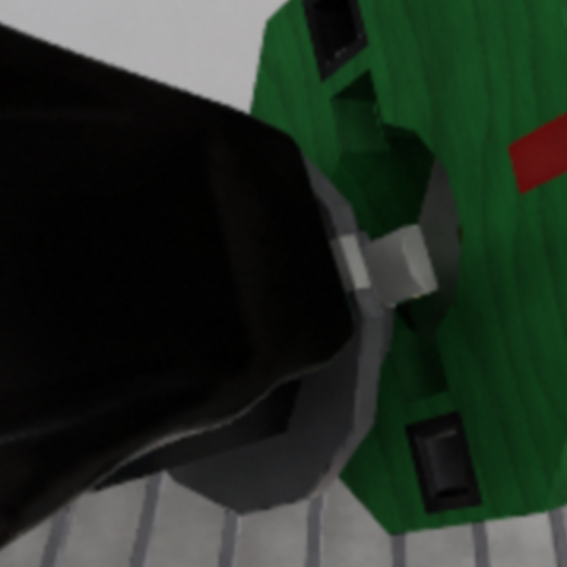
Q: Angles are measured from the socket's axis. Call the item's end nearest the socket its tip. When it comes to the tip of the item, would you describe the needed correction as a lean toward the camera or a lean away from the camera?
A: Toward
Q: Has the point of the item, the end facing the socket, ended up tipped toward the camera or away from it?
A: Away from it
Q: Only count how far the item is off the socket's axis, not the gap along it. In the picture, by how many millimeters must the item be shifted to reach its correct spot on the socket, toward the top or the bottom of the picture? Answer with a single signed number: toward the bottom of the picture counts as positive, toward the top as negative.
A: -6.6 mm
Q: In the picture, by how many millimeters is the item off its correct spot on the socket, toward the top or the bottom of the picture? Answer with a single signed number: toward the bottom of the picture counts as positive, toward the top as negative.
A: +6.6 mm
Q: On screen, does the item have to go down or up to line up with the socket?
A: Up
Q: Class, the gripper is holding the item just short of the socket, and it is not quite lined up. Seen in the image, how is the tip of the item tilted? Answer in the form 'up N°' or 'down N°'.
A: up 2°
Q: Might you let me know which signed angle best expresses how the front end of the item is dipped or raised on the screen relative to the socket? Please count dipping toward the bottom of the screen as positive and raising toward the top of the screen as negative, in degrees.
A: -2°
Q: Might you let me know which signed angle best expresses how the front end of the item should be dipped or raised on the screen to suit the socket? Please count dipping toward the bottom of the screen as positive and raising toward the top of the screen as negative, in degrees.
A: +2°
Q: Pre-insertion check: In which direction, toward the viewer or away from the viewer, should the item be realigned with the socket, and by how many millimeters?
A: Toward the viewer, 6.9 mm
